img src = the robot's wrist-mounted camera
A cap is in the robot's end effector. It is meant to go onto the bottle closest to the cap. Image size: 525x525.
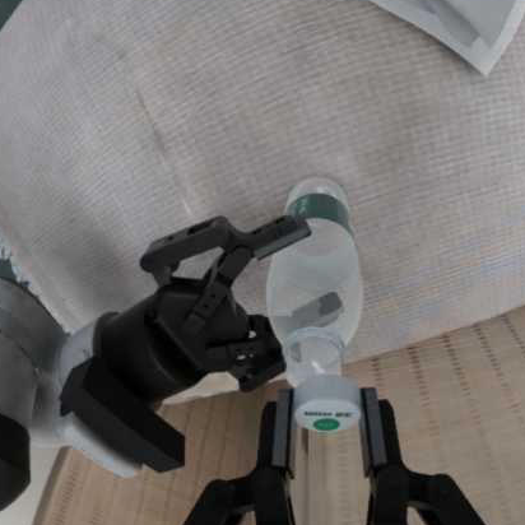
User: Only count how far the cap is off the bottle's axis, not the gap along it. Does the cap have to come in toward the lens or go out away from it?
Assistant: in
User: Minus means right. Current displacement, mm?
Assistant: -6.3 mm
